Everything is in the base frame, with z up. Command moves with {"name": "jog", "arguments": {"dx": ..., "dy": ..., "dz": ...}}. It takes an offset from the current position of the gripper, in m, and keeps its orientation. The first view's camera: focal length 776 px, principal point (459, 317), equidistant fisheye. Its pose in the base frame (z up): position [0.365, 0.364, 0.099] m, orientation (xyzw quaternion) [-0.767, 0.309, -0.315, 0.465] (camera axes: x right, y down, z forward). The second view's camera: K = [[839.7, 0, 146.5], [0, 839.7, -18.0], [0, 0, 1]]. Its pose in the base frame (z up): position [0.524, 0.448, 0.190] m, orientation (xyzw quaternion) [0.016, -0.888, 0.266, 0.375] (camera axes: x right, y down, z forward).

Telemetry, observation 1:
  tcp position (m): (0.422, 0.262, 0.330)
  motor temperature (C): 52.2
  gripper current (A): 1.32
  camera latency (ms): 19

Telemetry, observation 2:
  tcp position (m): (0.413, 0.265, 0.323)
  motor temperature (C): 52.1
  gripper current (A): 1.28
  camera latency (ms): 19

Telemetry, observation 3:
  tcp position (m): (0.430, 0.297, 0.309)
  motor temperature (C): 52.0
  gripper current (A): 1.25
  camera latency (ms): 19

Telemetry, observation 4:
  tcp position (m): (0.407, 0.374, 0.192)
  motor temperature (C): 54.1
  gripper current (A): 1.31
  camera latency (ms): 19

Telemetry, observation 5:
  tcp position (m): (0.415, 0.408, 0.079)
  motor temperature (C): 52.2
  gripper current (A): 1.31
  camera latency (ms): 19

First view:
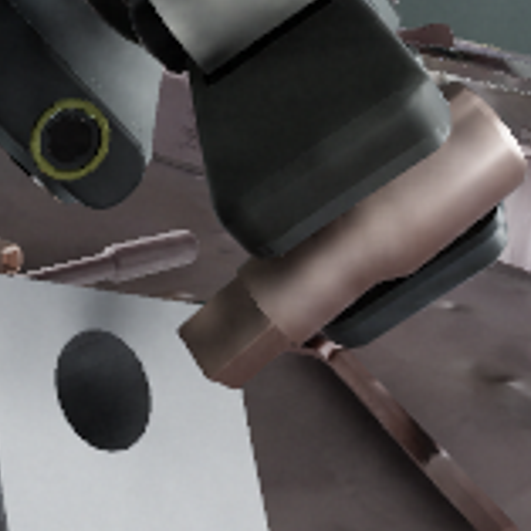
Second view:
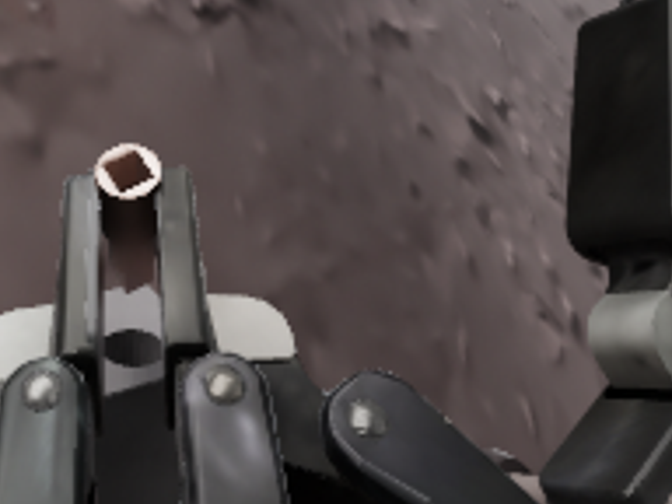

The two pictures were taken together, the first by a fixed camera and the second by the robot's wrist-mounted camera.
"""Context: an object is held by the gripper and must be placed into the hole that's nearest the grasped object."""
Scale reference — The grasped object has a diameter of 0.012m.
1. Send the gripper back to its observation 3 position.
{"name": "jog", "arguments": {"dx": 0.015, "dy": -0.111, "dz": 0.230}}

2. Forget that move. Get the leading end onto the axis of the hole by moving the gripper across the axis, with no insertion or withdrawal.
{"name": "jog", "arguments": {"dx": 0.000, "dy": 0.000, "dz": 0.001}}

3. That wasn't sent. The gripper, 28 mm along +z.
{"name": "jog", "arguments": {"dx": 0.000, "dy": 0.000, "dz": 0.028}}
